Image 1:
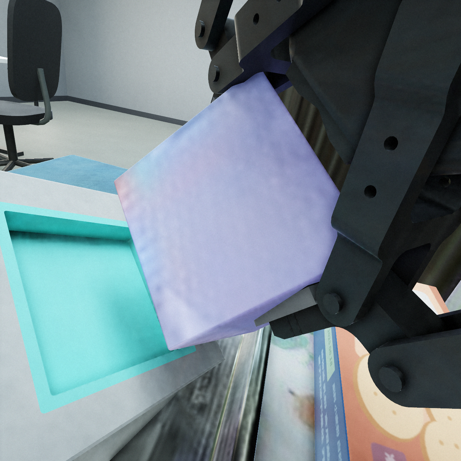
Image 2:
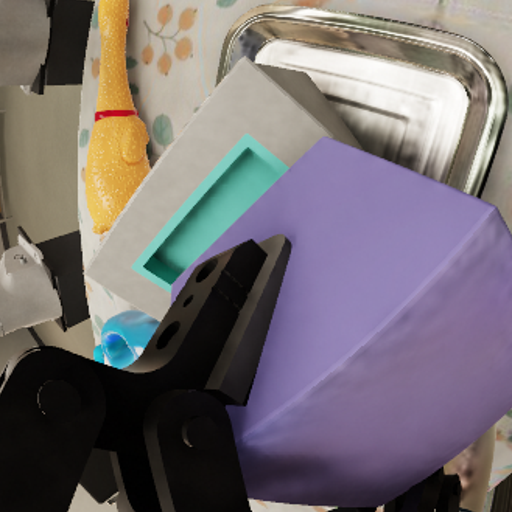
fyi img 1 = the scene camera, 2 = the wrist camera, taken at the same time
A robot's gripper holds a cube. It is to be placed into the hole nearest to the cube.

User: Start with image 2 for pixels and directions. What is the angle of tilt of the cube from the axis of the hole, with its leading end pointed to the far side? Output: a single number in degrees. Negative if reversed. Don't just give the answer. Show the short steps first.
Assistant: Leading end at (316, 271)
50 mm back along its center line: (384, 369)
If it were straight, that would be at (371, 378)
The difference has a component of 3.0 px to the near side
At about 2.29 px/mm, that's 3.0 / 2.29 = 1.3 mm
Its back end leans asin(1.3 / 50) = 1° that way, so its leading end points to the far side
Final answer: 1
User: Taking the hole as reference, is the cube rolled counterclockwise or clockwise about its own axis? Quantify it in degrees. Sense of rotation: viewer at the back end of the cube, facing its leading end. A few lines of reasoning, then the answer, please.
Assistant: Across its leading end, its midline runs from (250, 335) to (384, 200)
Matched to the hole, that would run from (255, 337) to (380, 196)
So it's rolled about 4° clockwise
Final answer: Clockwise, 4°
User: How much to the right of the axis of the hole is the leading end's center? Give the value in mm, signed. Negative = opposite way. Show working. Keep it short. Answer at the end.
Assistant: Leading end at (316, 271), hole at (256, 256)
Gap along the axis ≈ 31.2 mm
Pushed straight in, it lands at (296, 233)
Its miss has a component of 46.3 px right
Scale that way ≈ 2.32 px/mm
Offset = 46.3 / 2.32 = 20.0 mm
Final answer: 20.0
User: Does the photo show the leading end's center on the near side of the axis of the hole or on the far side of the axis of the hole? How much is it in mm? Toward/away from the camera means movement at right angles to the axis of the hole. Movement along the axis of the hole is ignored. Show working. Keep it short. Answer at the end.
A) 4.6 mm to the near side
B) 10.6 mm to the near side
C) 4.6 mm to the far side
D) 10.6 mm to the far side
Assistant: Image 2: leading end at (316, 271), hole at (256, 256)
Image 1: leading end at (192, 266), hole at (110, 288)
Let g be the gap along the axis, d the offset away from image 2's camera, and s the offset to the right in image 2
s ≈ 19.9 mm
In image 2 it looks 9.8 mm out along the axis: 0.51 g + 0.85 d - 0.11 s = 9.8
In image 1 it looks 32.5 mm out along the axis: 0.7 g - 0.59 d + 0.4 s = 32.5
Solving: g = 31.2 mm, d = -4.6 mm
Final answer: A
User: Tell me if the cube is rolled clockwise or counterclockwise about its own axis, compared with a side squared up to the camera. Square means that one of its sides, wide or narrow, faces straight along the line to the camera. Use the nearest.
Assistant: Counterclockwise
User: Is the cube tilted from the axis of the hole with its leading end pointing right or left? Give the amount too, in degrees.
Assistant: Left, 4°
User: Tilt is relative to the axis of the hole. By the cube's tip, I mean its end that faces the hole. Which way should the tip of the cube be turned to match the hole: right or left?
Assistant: Right
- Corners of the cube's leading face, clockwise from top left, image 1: (112, 180), (202, 216), (253, 332), (171, 363)
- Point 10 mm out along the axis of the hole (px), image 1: (124, 277)
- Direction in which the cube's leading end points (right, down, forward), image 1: [-0.81, 0.50, 0.31]
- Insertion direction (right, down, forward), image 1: [-0.77, 0.52, 0.37]
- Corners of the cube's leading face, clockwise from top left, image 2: (317, 127), (431, 253), (314, 369), (170, 284)
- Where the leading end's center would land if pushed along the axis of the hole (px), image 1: (146, 296)
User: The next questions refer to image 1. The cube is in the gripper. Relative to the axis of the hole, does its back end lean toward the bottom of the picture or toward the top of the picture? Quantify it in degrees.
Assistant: Down, 2°
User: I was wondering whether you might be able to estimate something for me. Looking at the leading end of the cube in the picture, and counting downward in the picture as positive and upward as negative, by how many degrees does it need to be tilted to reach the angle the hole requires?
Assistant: +2°
